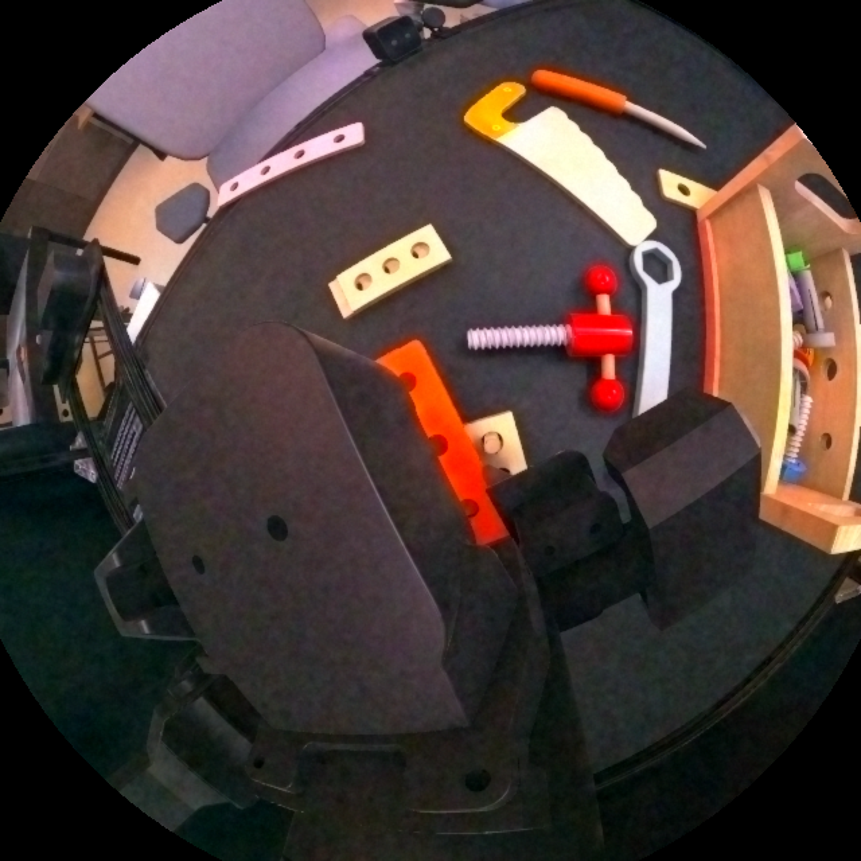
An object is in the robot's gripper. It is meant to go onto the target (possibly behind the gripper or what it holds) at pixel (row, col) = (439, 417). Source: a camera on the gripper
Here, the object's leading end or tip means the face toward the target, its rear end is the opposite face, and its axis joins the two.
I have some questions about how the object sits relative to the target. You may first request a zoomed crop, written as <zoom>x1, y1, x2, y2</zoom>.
<zoom>320, 280, 610, 570</zoom>
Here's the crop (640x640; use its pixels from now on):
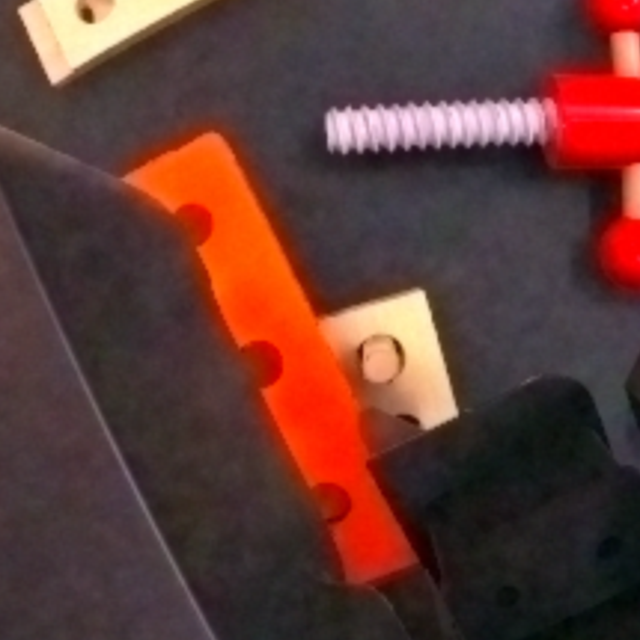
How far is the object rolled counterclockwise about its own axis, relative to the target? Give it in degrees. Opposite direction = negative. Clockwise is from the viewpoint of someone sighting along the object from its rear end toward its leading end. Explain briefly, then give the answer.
Across its leading end, its midline runs from (169,165) to (367,575)
Matched to the target, that would run from (178,161) to (358,578)
So it's rolled about 2° counterclockwise
Final answer: 2
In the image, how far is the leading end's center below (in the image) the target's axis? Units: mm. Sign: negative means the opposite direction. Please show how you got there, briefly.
Leading end at (267,366), target at (215,351)
Gap along the axis ≈ 25.4 mm
Pushed straight on, it lands at (280,353)
Its miss has a component of 0.5 px down in the image
Scale that way ≈ 3.66 px/mm
Offset = 0.5 / 3.66 = 0.1 mm
Final answer: 0.1
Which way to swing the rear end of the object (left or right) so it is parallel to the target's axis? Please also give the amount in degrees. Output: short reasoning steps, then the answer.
Leading end at (267,366)
10 mm back along its center line: (257,368)
If it were straight, that would be at (260,372)
The difference has a component of 3.5 px left
At about 4.48 px/mm, that's 3.5 / 4.48 = 0.8 mm
Its rear end leans asin(0.8 / 10) = 5° that way, so its leading end points right
Final answer: right, 5°
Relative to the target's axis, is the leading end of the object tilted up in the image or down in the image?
down
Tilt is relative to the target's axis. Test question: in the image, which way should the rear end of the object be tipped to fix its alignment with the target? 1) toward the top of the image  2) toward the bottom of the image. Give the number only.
2
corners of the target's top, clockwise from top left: (84,195), (181,143), (351,511), (249,550)
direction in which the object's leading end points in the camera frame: [0.25, 0.01, 0.97]
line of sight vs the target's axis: 14°
